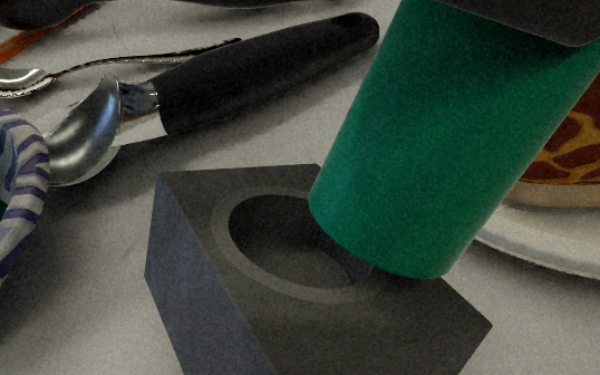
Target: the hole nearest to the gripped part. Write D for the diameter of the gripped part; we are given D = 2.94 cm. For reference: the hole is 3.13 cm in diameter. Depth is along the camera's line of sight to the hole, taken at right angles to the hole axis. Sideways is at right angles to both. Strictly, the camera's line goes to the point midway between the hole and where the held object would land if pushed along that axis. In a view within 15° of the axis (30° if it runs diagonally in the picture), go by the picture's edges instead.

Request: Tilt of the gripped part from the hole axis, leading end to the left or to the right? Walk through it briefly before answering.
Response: Leading end at [378, 226]
30 mm back along its center line: [464, 83]
If it were straight, that would be at [445, 78]
The difference has a component of 20.1 px to the right
At about 6.65 px/mm, that's 20.1 / 6.65 = 3.0 mm
Its tail end leans asin(3.0 / 30) = 6° that way, so its leading end points to the left
Answer: Left
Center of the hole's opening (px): [300, 235]
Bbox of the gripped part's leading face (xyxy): [307, 183, 451, 280]
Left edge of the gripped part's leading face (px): [309, 193]
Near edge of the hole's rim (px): [278, 277]
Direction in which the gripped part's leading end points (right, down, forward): [-0.27, 0.80, 0.53]
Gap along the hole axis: 8.2 mm
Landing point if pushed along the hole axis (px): [363, 258]
